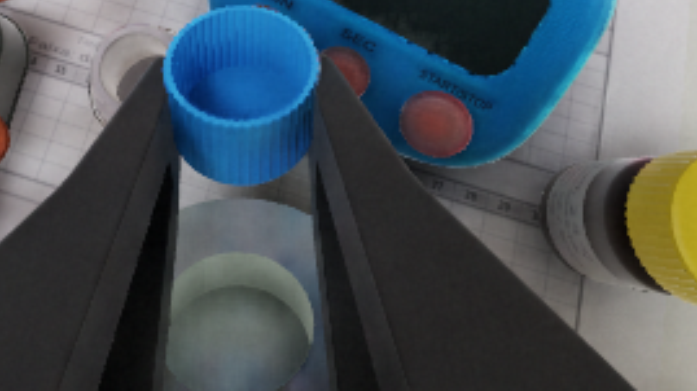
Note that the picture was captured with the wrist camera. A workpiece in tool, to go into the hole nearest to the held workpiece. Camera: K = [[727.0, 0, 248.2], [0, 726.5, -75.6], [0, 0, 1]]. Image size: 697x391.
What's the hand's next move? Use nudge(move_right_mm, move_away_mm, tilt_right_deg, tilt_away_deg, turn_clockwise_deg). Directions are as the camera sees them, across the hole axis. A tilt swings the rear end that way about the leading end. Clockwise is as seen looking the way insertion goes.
nudge(-1.8, -10.9, 1, 12, 0)
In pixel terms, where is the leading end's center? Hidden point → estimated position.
(243, 123)
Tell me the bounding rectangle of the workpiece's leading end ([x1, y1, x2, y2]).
[171, 66, 315, 189]
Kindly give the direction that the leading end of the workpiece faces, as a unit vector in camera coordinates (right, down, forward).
[0.02, 0.77, 0.64]
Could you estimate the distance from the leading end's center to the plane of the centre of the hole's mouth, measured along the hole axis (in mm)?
29 mm
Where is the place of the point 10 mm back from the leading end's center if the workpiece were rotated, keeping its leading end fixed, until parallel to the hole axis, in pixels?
(242, 69)
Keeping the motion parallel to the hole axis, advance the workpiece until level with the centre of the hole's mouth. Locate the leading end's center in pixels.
(245, 257)
